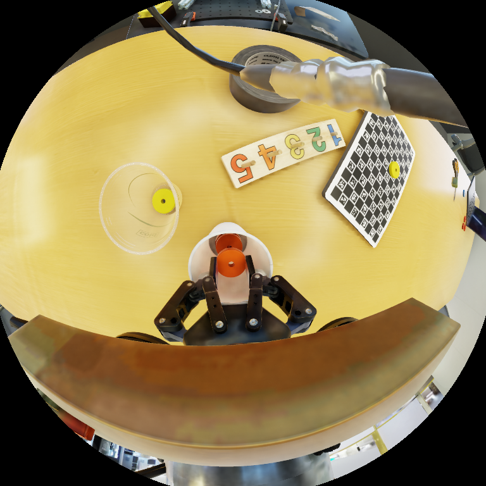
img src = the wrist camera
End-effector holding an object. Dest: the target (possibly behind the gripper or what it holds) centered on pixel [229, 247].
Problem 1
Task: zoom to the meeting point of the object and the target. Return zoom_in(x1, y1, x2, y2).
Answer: zoom_in(180, 190, 280, 290)
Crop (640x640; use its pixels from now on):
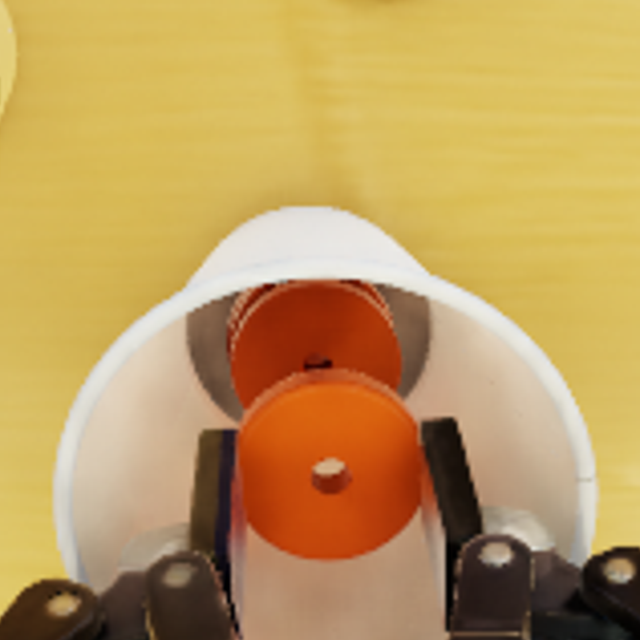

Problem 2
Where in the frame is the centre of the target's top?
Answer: (317, 370)

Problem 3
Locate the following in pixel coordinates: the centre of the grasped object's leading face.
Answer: (327, 457)

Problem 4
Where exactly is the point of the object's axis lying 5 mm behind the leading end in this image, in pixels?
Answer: (329, 468)

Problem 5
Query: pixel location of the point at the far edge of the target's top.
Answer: (325, 448)

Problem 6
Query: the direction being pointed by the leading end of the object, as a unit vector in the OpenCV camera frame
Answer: [-0.13, -0.31, 0.94]

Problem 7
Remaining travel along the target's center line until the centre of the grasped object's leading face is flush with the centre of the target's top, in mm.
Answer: Can't tell exactly from this far: about 10 to 35 mm. A closer look would settle it.

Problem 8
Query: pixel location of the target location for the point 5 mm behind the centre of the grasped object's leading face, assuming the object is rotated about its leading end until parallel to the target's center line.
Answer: (329, 468)

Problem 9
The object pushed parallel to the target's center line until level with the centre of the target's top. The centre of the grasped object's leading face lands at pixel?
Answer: (321, 399)

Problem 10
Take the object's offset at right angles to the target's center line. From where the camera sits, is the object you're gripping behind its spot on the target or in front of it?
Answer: Behind

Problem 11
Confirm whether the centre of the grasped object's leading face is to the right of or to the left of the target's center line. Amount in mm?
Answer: right, 0.2 mm
